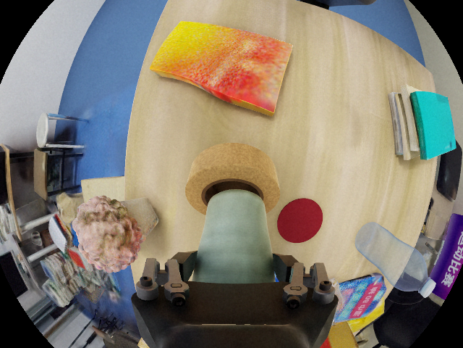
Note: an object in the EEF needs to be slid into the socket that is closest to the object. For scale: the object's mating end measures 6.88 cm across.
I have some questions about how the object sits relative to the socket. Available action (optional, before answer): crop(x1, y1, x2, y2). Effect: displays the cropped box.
crop(150, 180, 310, 340)
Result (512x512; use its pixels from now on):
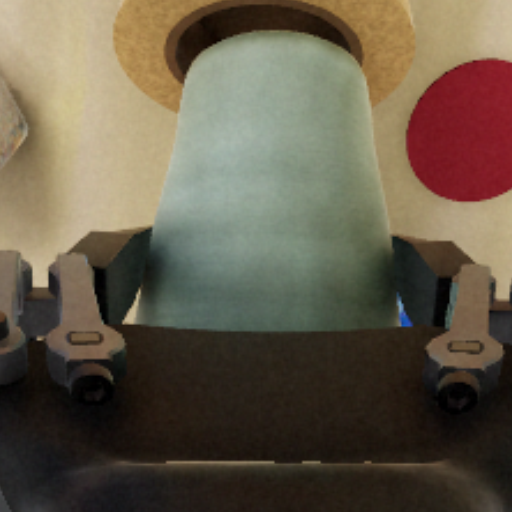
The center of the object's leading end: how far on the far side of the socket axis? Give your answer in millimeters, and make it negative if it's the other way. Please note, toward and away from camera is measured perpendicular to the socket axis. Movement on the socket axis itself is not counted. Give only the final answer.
-7.1
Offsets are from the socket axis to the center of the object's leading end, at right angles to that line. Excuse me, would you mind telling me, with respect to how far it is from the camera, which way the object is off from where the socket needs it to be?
Too near the camera
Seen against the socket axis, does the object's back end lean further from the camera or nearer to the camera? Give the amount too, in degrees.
further, 0.6°
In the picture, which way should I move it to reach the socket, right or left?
left
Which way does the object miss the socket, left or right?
right
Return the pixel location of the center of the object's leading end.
[275, 79]
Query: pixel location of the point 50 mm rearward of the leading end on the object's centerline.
[272, 206]
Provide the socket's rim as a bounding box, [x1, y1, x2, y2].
[175, 4, 351, 107]
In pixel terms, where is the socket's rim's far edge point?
[262, 107]
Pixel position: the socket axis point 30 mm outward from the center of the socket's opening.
[260, 129]
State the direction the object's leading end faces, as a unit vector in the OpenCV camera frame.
[0.04, -0.73, 0.69]
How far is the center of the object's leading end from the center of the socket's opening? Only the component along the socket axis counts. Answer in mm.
12.5 mm
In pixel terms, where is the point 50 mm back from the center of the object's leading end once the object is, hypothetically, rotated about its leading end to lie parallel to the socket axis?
[272, 205]
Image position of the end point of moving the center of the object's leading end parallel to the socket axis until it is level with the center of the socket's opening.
[276, 52]
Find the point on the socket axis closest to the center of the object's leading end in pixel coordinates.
[262, 89]
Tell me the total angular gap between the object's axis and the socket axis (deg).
0.6°
